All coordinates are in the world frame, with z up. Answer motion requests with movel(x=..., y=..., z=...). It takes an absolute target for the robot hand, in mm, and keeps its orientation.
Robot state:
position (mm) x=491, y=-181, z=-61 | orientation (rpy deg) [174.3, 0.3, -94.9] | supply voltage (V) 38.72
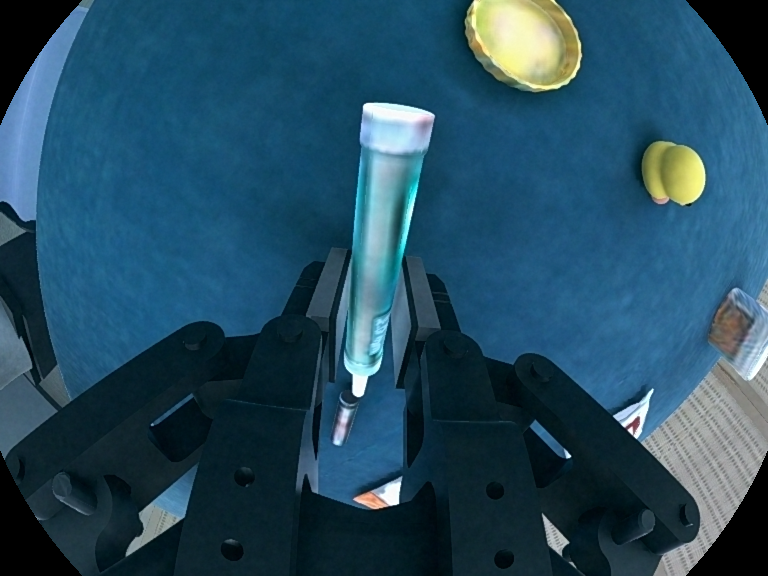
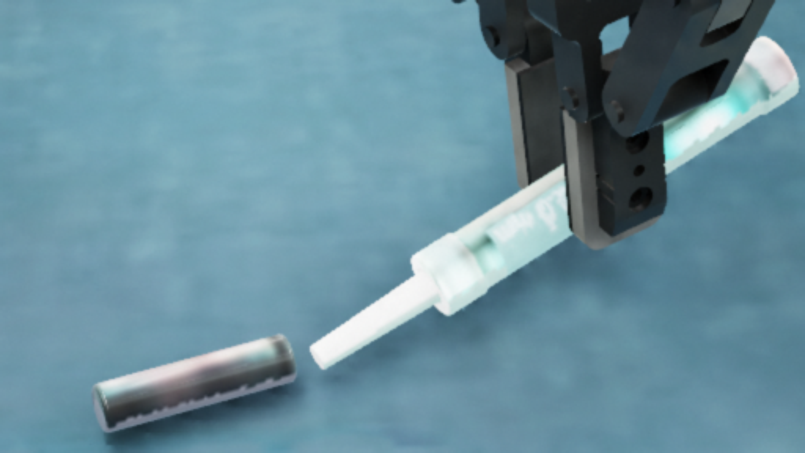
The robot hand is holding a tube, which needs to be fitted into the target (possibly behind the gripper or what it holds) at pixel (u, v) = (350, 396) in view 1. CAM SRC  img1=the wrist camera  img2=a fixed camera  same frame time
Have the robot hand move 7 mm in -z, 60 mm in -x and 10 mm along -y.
movel(x=431, y=-191, z=-68)
